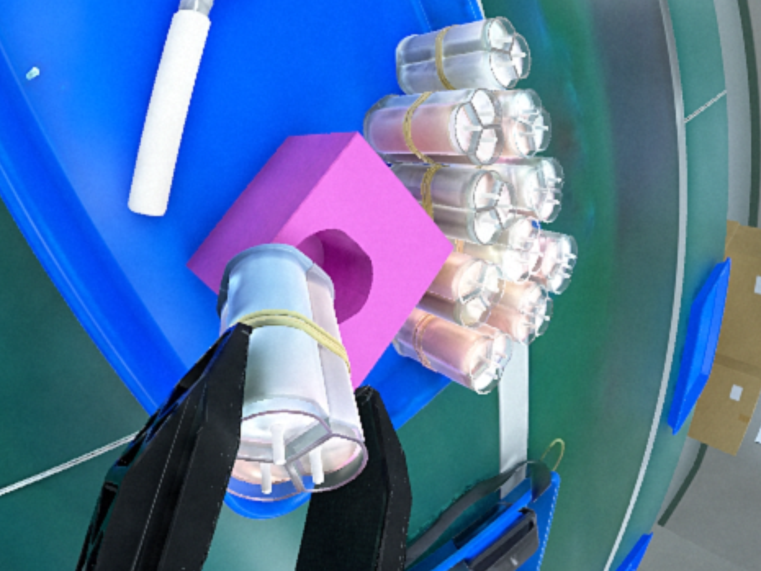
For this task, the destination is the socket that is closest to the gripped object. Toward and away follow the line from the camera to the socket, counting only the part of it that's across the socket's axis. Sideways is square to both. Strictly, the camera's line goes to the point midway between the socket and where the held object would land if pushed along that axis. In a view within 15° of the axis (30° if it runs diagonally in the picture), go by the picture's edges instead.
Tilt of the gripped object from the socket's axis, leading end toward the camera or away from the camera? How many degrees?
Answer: 9 deg away

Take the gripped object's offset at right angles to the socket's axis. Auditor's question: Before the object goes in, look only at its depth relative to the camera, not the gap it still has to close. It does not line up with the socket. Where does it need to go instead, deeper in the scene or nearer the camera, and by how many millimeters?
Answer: Deeper in the scene, 22 mm

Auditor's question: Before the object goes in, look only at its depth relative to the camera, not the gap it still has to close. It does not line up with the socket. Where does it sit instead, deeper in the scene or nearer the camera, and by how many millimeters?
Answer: Nearer the camera, 22 mm
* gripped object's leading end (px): [273, 296]
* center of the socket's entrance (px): [329, 282]
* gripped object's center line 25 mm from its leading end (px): [277, 347]
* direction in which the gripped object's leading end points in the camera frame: [-0.10, -0.48, 0.87]
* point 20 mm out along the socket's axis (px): [360, 297]
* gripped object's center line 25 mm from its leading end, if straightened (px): [310, 320]
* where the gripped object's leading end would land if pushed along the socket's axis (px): [262, 288]
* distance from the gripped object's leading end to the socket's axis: 26 mm
